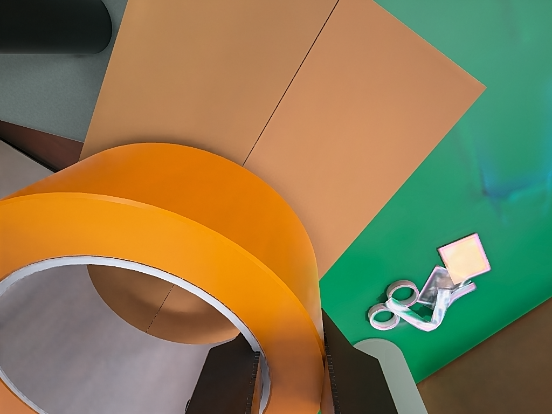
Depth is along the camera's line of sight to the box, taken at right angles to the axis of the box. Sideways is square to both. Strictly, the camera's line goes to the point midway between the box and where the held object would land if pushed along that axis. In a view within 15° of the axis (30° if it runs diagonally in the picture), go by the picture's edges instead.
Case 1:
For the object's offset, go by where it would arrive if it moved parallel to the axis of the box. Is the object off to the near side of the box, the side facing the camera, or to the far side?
far
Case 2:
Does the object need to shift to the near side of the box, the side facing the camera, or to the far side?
near
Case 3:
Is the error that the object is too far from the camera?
Yes
